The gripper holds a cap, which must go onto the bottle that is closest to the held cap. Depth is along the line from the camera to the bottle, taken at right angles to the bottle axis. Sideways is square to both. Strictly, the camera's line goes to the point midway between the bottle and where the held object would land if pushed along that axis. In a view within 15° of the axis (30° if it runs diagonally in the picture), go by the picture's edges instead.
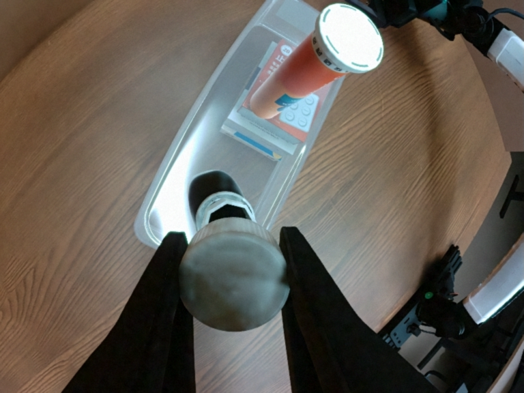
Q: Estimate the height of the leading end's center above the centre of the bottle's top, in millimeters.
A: 37
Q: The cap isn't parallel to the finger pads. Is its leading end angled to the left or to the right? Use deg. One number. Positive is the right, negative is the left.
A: 0
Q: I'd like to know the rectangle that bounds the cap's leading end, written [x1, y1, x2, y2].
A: [185, 217, 282, 306]
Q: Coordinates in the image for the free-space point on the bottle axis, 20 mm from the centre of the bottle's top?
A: (239, 239)
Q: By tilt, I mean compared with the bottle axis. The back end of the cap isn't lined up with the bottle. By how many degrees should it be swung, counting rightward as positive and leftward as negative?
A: +9°
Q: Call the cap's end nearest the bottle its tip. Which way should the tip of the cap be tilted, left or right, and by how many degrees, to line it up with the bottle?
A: Left, 9 degrees
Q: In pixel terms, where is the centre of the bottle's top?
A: (230, 227)
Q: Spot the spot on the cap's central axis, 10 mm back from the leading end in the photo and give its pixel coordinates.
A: (233, 278)
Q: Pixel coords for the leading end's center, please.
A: (233, 264)
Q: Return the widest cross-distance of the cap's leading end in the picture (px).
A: 97
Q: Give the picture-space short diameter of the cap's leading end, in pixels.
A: 89
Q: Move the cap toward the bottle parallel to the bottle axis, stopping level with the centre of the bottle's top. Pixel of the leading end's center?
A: (219, 235)
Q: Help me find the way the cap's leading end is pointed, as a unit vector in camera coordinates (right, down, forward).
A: [-0.10, -0.12, 0.99]
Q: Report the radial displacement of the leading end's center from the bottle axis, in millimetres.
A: 6
